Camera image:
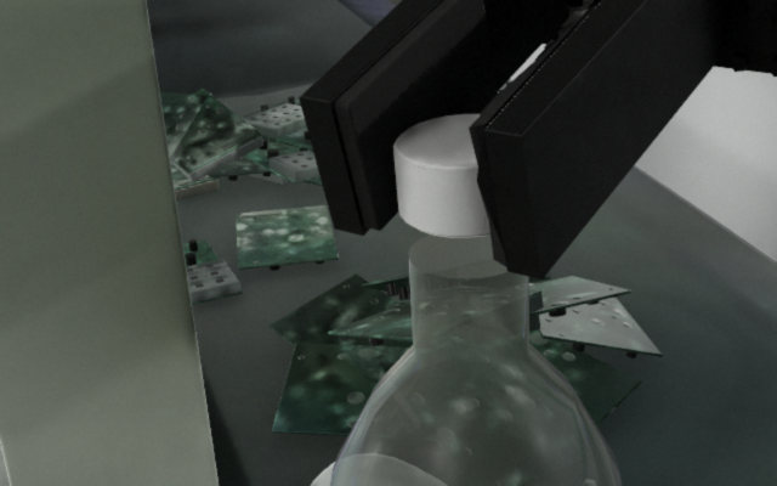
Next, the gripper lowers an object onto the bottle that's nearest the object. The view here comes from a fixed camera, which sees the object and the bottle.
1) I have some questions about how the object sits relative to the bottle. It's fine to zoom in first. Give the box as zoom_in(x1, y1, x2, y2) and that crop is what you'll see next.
zoom_in(320, 80, 570, 330)
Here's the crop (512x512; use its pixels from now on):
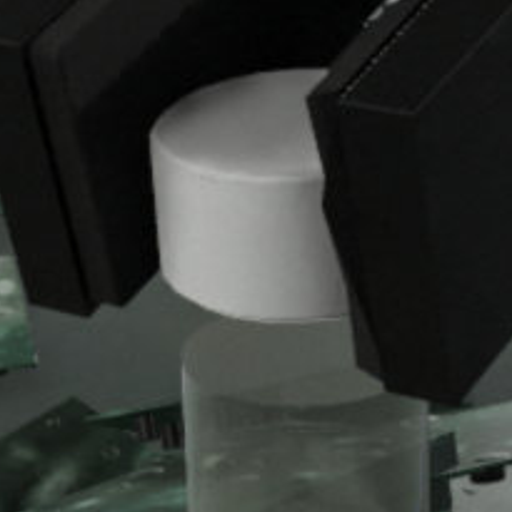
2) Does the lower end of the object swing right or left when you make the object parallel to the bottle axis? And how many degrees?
left, 2°
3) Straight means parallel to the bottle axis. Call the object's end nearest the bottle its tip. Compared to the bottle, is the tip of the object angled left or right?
Right.
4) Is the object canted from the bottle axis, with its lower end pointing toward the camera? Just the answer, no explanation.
no
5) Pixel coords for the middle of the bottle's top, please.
(303, 351)
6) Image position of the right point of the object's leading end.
(446, 256)
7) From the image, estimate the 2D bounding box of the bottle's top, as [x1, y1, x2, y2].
[180, 301, 428, 406]
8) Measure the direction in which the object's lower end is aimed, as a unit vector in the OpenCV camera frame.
[0.08, 0.89, 0.44]
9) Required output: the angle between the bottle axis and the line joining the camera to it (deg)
65°
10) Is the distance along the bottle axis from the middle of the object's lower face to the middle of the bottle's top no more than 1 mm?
no
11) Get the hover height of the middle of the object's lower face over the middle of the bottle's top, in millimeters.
8.4 mm
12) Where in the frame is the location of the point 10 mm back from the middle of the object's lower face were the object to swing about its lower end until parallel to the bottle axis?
(300, 158)
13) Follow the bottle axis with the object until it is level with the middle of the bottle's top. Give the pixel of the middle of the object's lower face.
(305, 351)
